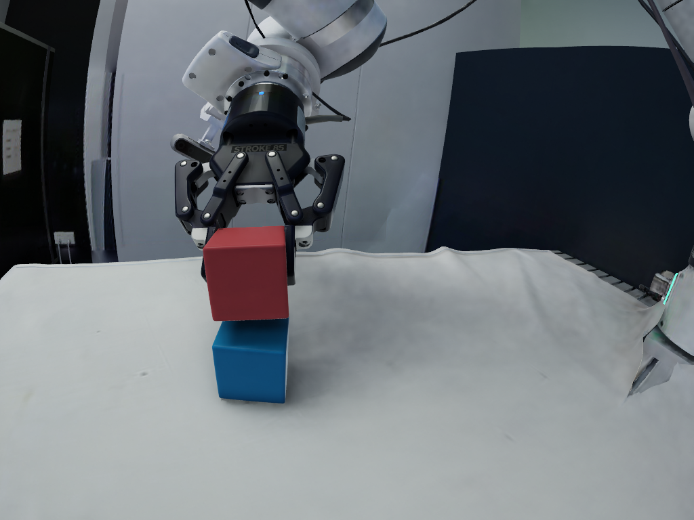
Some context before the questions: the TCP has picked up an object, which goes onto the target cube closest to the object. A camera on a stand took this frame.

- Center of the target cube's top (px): (253, 328)
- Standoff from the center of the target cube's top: 17.3 mm
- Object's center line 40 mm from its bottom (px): (248, 249)

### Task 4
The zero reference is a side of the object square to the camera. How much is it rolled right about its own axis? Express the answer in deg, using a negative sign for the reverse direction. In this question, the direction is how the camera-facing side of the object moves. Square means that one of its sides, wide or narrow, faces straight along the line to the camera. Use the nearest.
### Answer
-7
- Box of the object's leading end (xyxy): [212, 288, 289, 322]
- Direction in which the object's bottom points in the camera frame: [-0.02, 0.94, 0.33]
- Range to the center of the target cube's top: 23.7 cm
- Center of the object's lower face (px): (253, 303)
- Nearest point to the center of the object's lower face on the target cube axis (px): (252, 307)
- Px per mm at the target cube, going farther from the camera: 0.8
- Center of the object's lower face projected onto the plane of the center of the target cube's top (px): (253, 324)

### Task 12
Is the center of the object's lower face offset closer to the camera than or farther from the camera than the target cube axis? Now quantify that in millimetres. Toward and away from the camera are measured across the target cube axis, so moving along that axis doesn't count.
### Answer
Farther, 5.4 mm

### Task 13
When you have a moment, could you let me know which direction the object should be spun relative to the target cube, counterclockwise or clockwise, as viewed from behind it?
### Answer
Clockwise

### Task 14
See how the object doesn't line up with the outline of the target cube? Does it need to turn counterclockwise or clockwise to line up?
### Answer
clockwise

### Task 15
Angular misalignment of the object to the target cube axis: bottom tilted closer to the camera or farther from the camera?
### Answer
Closer

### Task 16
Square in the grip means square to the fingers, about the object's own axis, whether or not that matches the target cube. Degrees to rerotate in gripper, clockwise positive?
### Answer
+5°

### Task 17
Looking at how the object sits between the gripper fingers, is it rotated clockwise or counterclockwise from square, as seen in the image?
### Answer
Counterclockwise
